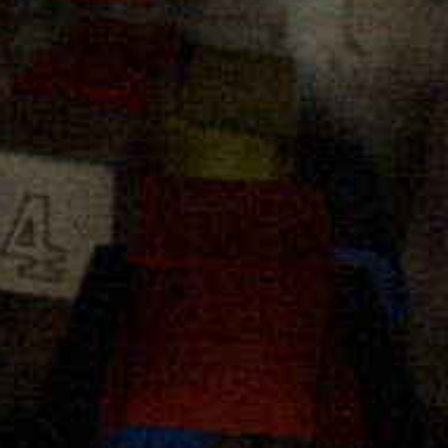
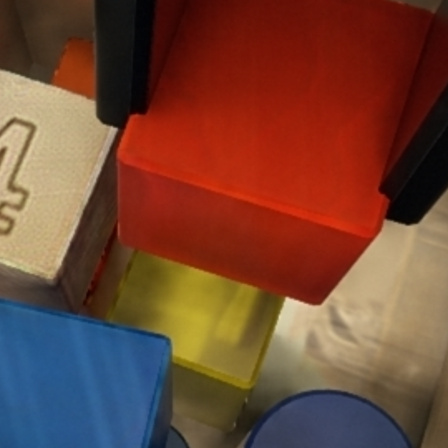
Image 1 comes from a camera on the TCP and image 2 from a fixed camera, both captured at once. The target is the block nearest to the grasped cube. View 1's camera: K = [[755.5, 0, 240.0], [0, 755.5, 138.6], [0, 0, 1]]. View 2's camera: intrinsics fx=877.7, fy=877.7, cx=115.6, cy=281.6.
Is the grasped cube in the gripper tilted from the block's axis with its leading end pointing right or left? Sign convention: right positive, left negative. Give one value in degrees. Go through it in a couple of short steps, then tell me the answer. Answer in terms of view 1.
Leading end at (229, 252)
20 mm back along its center line: (225, 324)
If it were straight, that would be at (218, 325)
The difference has a component of 7.1 px right
At about 6.83 px/mm, that's 7.1 / 6.83 = 1.0 mm
Its back end leans asin(1.0 / 20) = 3° that way, so its leading end points left
Final answer: -3

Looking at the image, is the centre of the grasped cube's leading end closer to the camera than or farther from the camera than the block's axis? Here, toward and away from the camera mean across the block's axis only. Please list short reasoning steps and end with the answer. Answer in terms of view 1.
View 1: leading end at (229, 252), block at (223, 187)
View 2: leading end at (247, 183), block at (202, 287)
Let g be the gap along the axis, d the offset away from view 1's camera, and s the offset to the right in view 1
s ≈ 3.0 mm
In view 1 it looks 10.7 mm out along the axis: 0.46 g + 0.89 d - 0.02 s = 10.7
In view 2 it looks 14.9 mm out along the axis: 0.29 g - 0.92 d - 0.25 s = 14.9
Solving: g = 35.0 mm, d = -6.0 mm
Final answer: Closer

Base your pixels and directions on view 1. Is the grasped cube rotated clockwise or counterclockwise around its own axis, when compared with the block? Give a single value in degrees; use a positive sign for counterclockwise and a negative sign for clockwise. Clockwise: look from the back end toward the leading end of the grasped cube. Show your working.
Across its leading end, its midline runs from (145, 246) to (312, 258)
Matched to the block, that would run from (145, 242) to (311, 262)
So it's rolled about 3° counterclockwise
Final answer: 3
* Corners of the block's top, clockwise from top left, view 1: (165, 118), (299, 137), (278, 252), (153, 234)
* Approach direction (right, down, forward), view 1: [0.06, -0.40, 0.92]
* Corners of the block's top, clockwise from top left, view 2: (156, 191), (306, 242), (253, 391), (97, 333)
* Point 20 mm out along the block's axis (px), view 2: (207, 249)
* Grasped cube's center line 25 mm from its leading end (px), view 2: (278, 92)
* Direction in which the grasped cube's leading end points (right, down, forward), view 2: [0.01, 0.30, 0.96]
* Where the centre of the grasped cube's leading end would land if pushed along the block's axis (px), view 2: (231, 263)
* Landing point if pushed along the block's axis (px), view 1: (242, 165)
